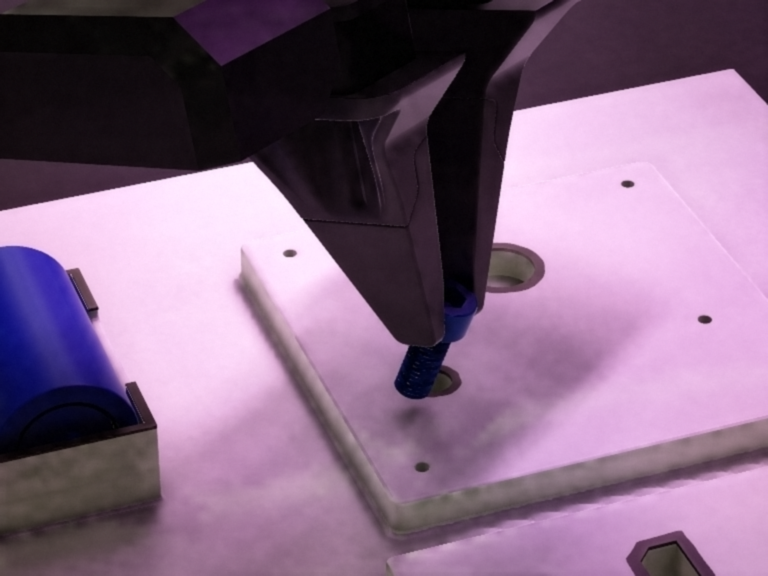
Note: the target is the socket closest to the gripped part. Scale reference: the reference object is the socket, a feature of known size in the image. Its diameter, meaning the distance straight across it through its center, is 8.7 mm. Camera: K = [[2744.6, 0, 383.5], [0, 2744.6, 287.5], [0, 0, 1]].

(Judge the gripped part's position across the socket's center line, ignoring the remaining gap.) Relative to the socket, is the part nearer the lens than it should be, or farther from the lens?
Nearer
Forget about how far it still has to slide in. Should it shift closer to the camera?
No
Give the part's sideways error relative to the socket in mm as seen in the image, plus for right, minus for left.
-4.8 mm
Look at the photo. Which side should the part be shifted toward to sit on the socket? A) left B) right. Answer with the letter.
B
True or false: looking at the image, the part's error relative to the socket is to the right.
False
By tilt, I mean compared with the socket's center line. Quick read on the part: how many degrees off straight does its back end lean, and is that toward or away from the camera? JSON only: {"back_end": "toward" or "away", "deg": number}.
{"back_end": "toward", "deg": 5.8}
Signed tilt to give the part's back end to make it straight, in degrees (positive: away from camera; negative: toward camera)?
+5.8°
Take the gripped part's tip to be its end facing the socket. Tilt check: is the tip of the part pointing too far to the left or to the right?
left
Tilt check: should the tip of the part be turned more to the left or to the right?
right
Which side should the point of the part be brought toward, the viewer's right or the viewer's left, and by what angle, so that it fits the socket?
The viewer's right, 17.1°
